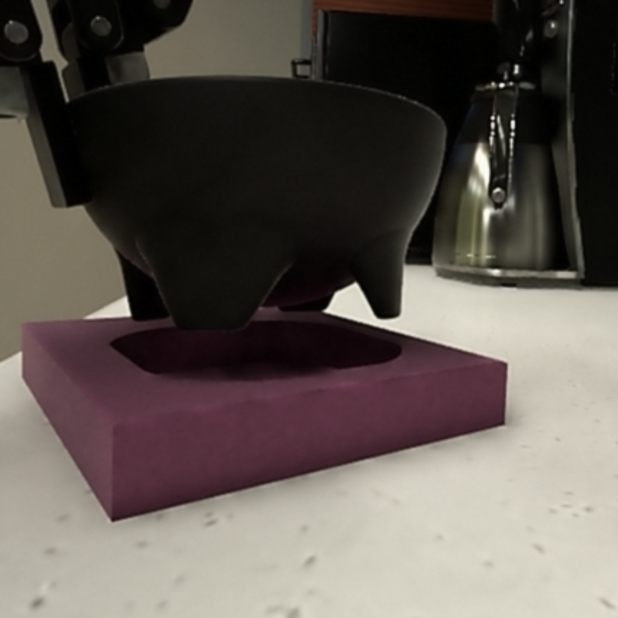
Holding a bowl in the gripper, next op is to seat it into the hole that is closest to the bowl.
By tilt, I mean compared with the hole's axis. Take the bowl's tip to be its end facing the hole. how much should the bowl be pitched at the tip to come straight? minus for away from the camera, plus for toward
-6°

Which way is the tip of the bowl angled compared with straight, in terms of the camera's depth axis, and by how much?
Toward the camera, 6°

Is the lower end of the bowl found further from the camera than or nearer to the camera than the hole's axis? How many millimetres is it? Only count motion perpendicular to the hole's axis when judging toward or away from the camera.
Hard to tell from this view: somewhere between 0 mm and 10 mm further. I'd look again from closer, or from another side.

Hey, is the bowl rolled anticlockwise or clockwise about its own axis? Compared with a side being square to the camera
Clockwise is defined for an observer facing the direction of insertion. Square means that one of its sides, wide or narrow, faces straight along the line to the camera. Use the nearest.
anticlockwise
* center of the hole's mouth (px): [259, 344]
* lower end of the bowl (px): [266, 319]
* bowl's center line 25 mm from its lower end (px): [265, 244]
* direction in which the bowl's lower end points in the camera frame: [0.02, 1.00, -0.02]
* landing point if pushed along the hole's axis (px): [265, 342]
